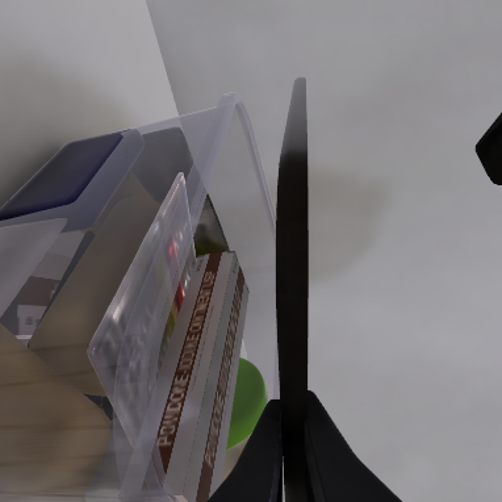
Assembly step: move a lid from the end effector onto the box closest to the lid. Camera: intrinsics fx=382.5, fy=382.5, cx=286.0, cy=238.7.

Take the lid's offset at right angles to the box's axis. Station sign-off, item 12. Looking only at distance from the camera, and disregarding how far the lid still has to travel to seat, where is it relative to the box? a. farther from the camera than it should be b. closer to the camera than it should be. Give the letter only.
a
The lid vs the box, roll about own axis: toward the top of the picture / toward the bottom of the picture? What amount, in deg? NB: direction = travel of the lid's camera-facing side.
11 degrees up
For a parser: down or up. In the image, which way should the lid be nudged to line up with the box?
down
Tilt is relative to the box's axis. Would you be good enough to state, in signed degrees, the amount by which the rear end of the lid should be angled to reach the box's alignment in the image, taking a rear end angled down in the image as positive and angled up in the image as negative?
-7°
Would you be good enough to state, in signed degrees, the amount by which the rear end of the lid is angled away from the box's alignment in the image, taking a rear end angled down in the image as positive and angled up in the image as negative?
+7°
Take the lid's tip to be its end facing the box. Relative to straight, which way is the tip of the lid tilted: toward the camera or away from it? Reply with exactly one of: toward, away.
toward
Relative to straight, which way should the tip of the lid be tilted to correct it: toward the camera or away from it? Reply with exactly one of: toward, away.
away
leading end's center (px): (292, 252)
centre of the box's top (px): (257, 293)
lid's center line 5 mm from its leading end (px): (303, 252)
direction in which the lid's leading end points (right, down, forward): [-1.00, 0.00, 0.05]
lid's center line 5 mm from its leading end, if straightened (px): (303, 250)
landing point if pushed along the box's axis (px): (257, 257)
